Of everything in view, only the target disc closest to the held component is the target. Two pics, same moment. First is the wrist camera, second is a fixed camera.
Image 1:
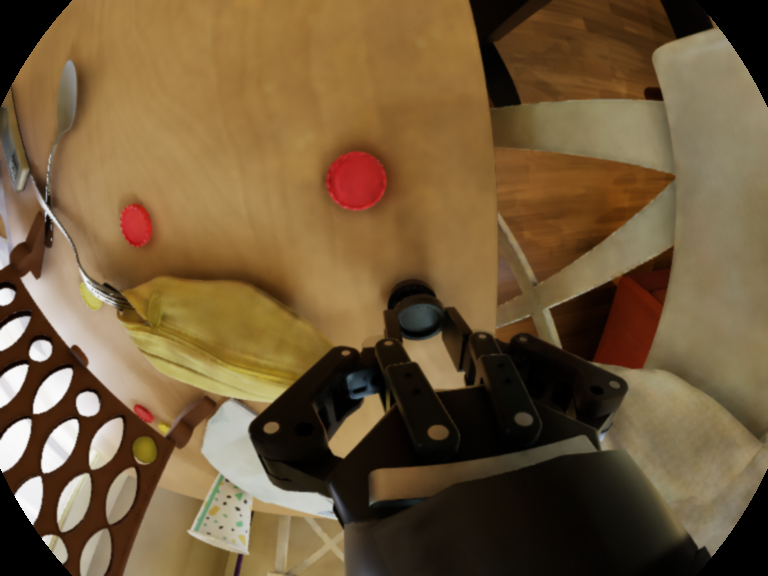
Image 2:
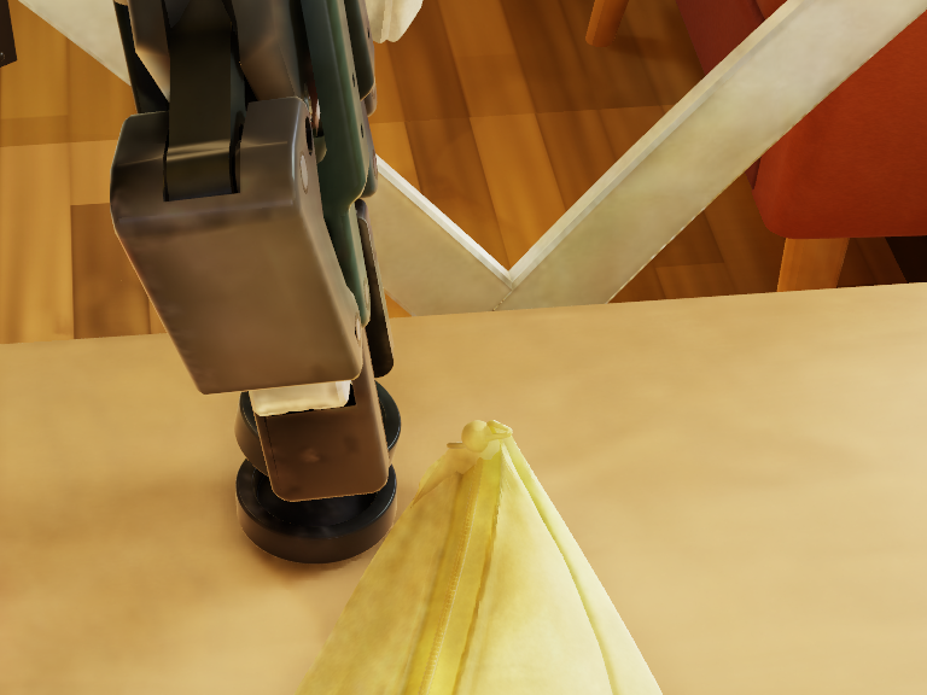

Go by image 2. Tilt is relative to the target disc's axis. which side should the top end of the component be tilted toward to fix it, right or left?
left
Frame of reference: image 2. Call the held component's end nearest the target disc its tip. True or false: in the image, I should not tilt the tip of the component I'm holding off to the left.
True
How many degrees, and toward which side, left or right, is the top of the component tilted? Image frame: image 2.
11 degrees, right
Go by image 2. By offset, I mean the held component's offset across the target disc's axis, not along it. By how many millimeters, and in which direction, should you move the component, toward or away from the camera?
2.6 mm toward the camera
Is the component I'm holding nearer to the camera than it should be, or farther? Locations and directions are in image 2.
It's farther than it should be.
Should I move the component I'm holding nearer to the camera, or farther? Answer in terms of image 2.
I should move it nearer.
